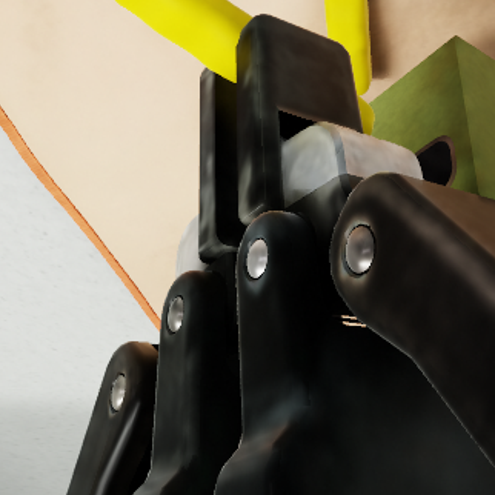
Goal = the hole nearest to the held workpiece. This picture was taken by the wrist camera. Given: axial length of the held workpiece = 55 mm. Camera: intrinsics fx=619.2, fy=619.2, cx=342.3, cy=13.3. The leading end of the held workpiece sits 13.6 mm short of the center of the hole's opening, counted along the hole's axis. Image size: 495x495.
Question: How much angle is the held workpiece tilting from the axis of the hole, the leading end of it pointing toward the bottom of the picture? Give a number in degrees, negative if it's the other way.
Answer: 7
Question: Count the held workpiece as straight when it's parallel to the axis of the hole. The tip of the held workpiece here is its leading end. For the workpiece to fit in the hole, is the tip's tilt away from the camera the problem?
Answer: No
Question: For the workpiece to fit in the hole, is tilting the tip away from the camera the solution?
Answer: Yes
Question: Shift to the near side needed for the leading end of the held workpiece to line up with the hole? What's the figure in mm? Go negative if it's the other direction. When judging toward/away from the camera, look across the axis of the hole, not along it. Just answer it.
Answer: 6.0
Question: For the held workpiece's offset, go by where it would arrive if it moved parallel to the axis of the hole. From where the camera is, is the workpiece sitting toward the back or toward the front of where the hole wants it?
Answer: back
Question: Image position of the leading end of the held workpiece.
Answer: [362, 137]
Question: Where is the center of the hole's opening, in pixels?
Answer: [429, 171]
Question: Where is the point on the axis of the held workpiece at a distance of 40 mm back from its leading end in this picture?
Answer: [195, 17]
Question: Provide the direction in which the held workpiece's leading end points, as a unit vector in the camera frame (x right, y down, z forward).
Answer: [0.77, 0.59, 0.24]
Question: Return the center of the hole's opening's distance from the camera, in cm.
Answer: 12.7 cm
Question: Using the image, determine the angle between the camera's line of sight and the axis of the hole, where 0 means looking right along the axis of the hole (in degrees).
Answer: 53 degrees
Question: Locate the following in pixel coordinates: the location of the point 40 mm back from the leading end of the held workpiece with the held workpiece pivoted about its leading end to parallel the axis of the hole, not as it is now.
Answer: [183, 42]
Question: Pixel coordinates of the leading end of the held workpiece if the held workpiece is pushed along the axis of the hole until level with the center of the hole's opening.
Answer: [413, 164]
